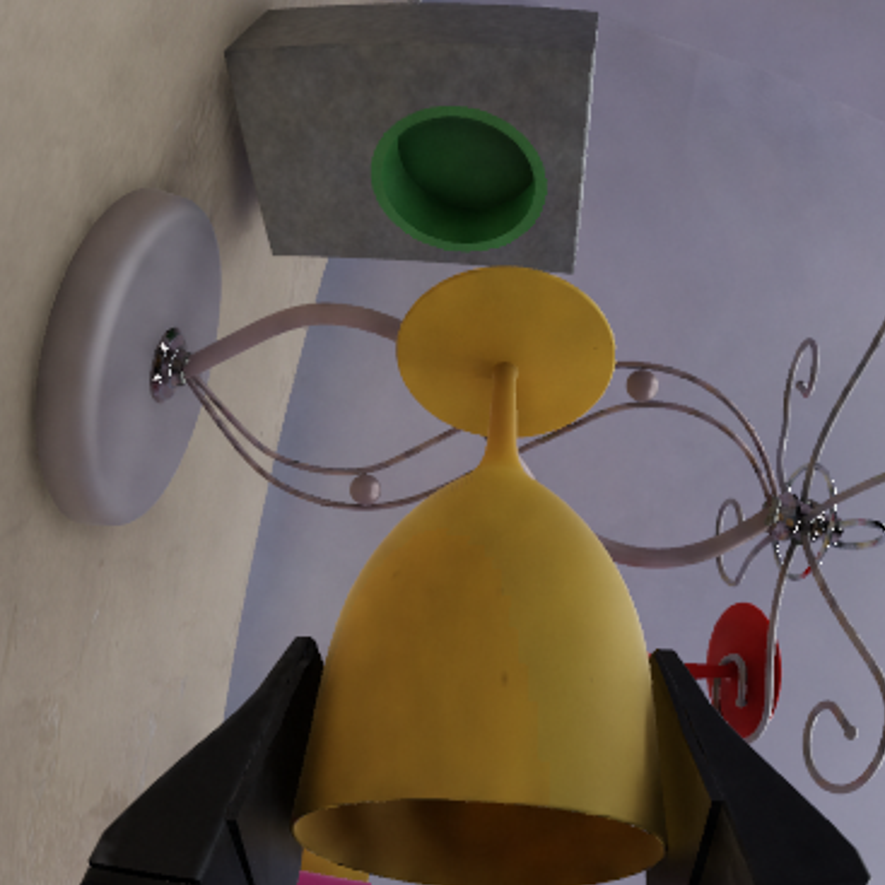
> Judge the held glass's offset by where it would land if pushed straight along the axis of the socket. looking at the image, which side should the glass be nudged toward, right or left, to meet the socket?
left
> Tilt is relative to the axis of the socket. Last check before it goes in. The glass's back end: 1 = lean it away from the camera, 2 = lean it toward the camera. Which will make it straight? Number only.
1
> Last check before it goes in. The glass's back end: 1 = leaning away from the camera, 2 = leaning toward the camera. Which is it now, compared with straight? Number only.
2
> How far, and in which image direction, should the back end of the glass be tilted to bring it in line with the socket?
4° to the left
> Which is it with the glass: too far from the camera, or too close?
Too close to the camera, 31.3 mm.
